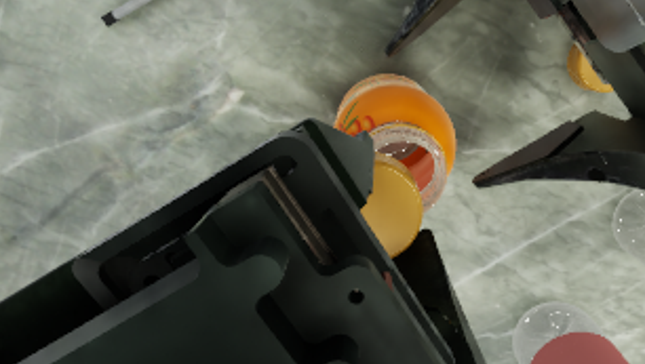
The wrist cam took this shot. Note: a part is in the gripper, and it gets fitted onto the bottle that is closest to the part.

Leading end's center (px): (367, 201)
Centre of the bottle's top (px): (401, 179)
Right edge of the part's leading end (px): (418, 193)
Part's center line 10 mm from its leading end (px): (368, 211)
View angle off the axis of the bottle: 19.9°
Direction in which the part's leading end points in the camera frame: [-0.05, -0.20, 0.98]
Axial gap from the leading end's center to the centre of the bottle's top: 4.6 mm
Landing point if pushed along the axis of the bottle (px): (367, 197)
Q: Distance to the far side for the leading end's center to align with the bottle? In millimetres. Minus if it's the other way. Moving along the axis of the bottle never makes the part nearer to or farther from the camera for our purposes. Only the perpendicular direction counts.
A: -5.3
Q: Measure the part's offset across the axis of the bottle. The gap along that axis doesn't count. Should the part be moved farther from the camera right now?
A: No
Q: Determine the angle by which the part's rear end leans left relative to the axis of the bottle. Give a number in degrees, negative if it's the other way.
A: -2.3
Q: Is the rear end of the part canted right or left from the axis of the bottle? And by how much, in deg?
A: Right, 2.3°
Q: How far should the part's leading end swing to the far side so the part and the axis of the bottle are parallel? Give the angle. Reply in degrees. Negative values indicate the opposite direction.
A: -1.4
